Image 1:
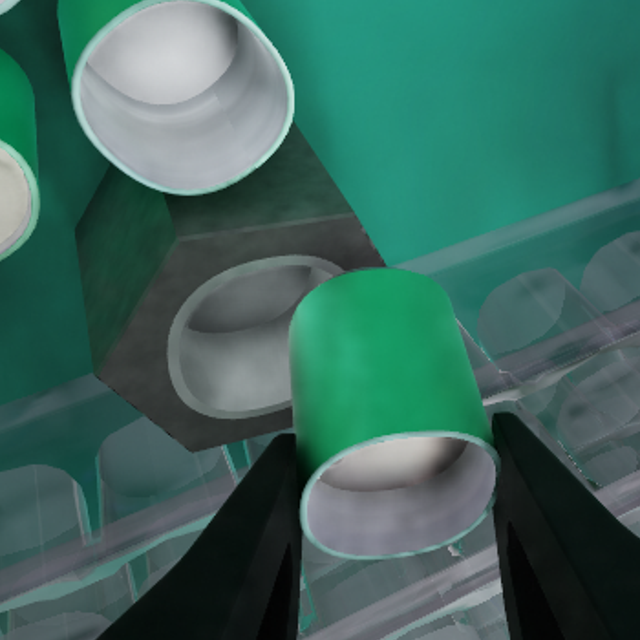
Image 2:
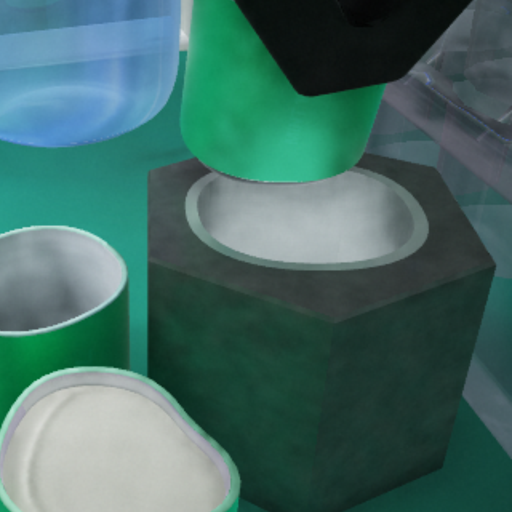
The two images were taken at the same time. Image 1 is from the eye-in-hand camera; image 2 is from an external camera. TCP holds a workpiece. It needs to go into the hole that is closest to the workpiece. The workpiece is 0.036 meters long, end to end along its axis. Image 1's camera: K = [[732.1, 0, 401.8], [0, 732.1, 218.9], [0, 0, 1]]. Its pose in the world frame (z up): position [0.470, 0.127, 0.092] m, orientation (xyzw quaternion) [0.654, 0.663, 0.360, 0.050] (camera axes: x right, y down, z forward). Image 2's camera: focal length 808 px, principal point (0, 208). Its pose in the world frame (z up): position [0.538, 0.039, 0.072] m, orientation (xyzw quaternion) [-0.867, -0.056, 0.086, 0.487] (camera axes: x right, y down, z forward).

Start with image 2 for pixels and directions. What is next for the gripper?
Swing the workpiece's back end 6 degrees left and 13 degrees away from the camera, pivoting on its leading end. Move the workpiece 6.5 mm right and 16.1 mm towards the camera. Then push it straight in.
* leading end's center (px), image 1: (367, 318)
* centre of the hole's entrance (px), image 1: (268, 341)
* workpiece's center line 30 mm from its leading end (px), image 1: (396, 466)
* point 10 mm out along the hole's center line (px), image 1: (285, 382)
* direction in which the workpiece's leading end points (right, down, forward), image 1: [-0.17, -0.61, 0.77]
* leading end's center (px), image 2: (266, 145)
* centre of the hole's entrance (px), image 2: (300, 209)
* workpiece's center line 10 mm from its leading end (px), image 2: (275, 100)
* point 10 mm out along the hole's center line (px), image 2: (307, 154)
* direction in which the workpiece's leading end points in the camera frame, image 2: [0.07, 0.71, 0.70]
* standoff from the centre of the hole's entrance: 2.9 mm
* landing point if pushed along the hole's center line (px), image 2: (264, 160)
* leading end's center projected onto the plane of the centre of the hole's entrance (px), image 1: (362, 307)
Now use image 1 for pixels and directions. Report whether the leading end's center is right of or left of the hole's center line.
right
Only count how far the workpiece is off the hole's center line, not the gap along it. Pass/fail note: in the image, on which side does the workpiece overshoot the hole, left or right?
Right
